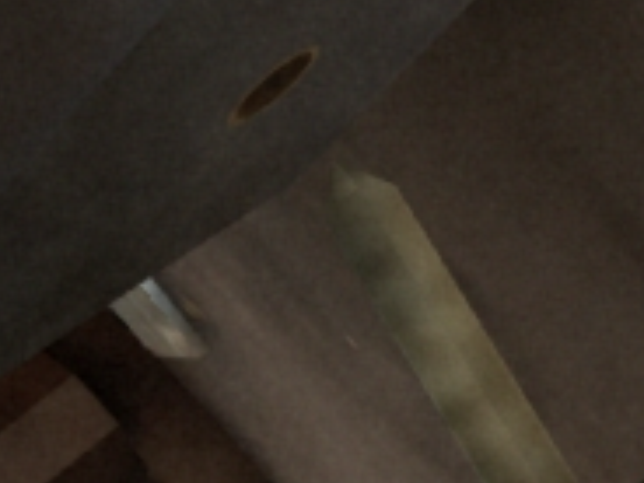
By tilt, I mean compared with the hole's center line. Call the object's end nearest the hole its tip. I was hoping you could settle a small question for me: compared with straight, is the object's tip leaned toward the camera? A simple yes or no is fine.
No
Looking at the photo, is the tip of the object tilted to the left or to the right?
To the right.
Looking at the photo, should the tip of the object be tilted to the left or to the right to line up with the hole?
To the left.
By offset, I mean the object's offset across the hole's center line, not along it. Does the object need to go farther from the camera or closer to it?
Closer to the camera, by 6.0 mm.
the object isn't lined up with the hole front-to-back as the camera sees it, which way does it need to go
forward, toward the camera
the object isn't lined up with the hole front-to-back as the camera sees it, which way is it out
back, away from the camera
